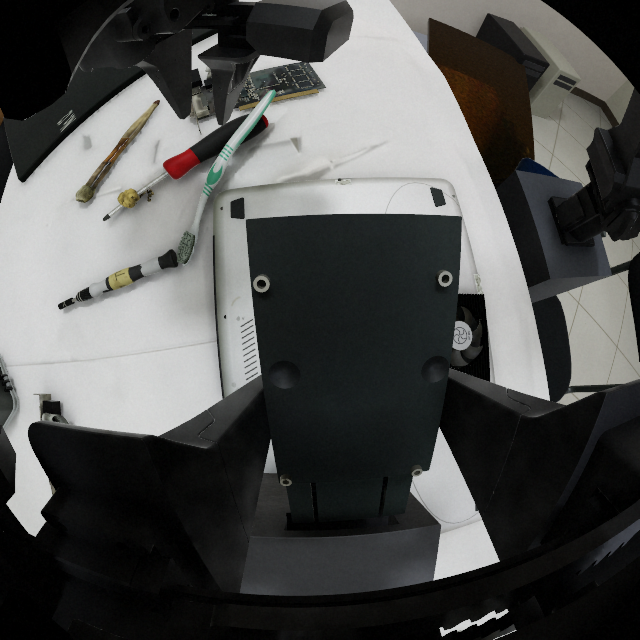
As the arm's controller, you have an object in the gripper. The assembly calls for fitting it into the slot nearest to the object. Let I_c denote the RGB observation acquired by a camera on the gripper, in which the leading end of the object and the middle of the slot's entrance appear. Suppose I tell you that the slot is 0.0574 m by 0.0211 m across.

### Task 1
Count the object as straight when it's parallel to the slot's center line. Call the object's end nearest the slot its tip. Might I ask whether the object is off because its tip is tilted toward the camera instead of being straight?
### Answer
No

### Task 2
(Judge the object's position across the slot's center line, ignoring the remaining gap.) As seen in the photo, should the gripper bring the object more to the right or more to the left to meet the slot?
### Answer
It should bring it more to the left.
